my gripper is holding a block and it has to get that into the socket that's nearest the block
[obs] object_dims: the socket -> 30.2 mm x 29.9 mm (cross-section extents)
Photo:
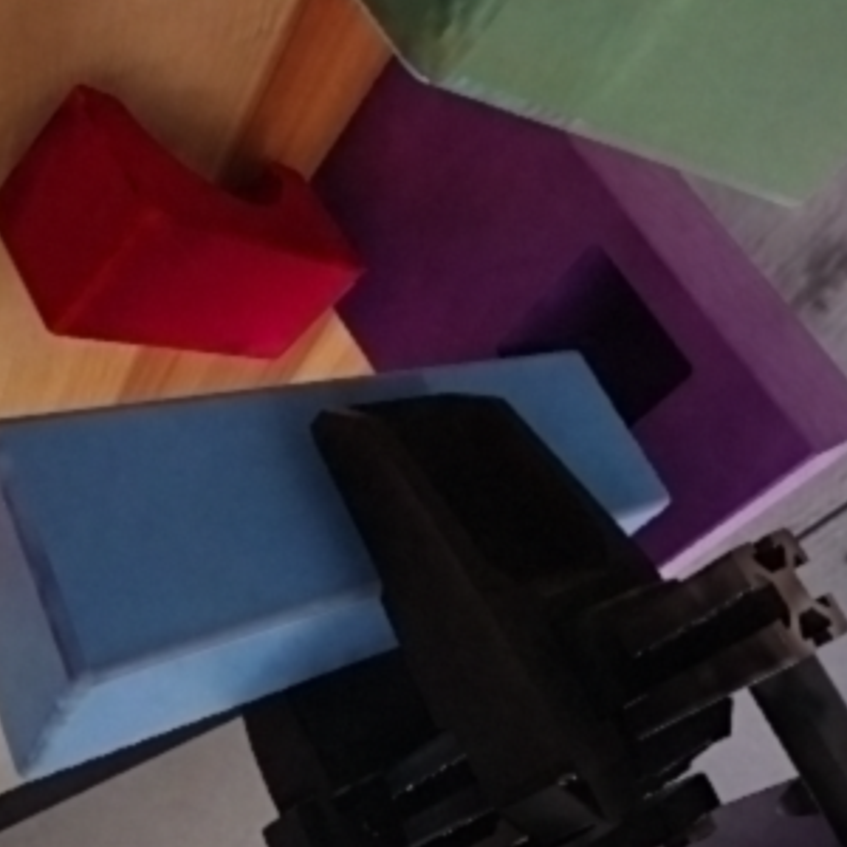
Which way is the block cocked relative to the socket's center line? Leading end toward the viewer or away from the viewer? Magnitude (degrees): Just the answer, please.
toward, 10 deg
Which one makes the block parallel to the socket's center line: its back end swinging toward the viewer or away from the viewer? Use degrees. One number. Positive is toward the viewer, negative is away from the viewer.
10
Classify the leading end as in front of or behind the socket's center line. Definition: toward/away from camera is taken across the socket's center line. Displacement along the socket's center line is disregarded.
in front
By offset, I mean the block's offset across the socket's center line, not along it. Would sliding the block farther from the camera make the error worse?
No
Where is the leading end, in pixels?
[572, 470]
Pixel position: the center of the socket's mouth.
[587, 358]
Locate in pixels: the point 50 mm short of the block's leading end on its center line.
[317, 533]
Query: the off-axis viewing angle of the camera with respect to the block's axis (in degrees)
42 deg
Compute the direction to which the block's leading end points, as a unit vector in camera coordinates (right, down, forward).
[0.74, -0.15, 0.66]
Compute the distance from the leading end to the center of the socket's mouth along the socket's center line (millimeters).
19.6 mm
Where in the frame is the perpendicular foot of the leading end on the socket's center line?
[527, 366]
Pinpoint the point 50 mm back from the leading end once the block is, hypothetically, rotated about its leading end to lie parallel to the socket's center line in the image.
[360, 535]
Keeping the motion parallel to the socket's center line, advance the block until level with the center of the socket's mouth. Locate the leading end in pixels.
[629, 453]
